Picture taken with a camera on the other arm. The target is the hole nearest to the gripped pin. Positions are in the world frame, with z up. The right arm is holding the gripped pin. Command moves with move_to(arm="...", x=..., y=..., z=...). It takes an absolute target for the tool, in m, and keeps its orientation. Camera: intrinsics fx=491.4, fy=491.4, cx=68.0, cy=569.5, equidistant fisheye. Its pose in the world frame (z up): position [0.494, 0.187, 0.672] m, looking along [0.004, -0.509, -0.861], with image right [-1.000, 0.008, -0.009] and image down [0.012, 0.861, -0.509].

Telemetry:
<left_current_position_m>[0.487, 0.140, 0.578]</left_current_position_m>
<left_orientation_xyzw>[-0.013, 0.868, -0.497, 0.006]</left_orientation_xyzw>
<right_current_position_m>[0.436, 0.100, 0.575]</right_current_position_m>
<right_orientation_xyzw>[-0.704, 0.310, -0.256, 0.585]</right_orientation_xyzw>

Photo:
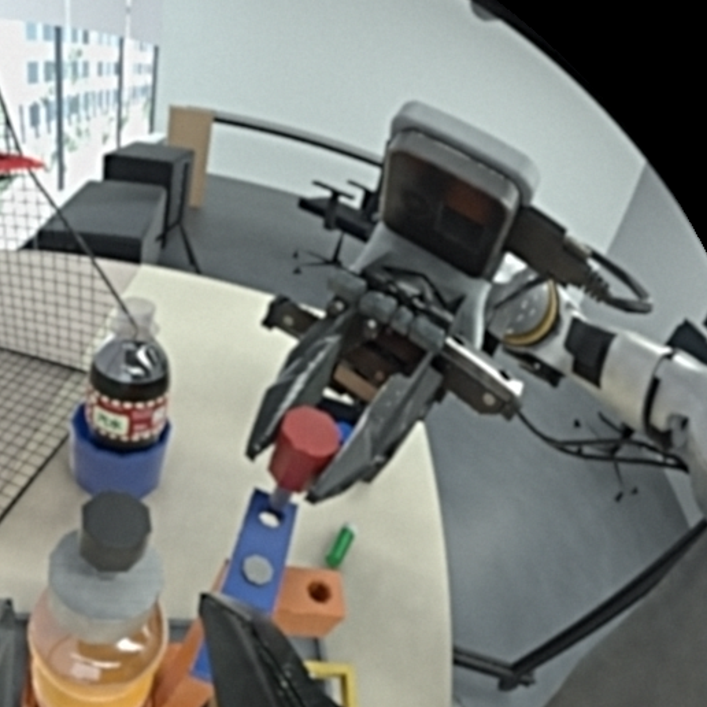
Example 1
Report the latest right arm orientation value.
[-0.704, 0.310, -0.256, 0.585]
